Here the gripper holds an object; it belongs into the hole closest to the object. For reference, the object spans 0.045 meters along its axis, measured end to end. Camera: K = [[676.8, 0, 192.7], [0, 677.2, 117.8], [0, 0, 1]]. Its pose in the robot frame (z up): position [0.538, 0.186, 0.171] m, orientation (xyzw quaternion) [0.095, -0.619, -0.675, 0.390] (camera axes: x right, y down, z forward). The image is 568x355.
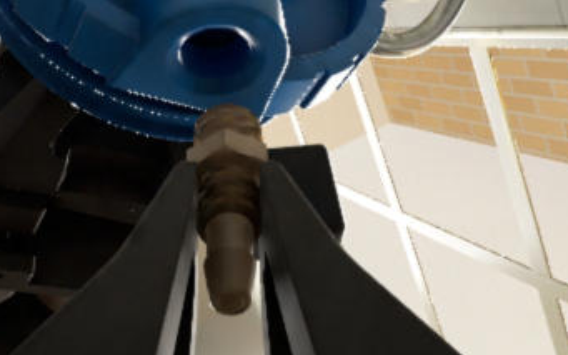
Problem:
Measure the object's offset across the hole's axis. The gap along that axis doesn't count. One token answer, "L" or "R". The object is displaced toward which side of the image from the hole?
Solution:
R
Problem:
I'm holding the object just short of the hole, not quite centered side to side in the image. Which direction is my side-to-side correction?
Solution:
Leftward.
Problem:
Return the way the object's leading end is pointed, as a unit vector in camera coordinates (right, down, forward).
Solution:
[0.03, -0.54, 0.84]
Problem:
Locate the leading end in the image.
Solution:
(227, 130)
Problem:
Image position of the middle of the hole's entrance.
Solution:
(215, 61)
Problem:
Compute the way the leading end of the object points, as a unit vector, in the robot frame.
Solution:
[-0.76, 0.58, -0.30]
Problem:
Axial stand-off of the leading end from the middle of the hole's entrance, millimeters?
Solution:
6.3 mm
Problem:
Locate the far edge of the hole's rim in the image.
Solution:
(218, 92)
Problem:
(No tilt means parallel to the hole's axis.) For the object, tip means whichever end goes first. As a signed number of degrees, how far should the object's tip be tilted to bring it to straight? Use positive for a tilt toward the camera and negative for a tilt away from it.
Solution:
+18°
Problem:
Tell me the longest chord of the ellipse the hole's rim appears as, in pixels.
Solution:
91
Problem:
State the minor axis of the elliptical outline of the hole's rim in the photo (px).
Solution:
63
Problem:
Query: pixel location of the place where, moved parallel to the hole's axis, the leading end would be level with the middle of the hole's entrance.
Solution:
(225, 106)
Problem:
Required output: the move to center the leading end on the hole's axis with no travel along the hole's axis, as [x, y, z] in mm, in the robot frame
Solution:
[4.5, -6.8, -10.6]
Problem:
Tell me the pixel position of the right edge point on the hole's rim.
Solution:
(260, 57)
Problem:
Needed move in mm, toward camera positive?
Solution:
13.3 mm
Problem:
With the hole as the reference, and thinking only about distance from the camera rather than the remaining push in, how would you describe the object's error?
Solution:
Further from the camera than the target
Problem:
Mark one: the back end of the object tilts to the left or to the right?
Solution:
left
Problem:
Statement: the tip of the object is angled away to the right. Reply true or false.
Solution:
true
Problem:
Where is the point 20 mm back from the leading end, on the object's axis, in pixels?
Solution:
(229, 194)
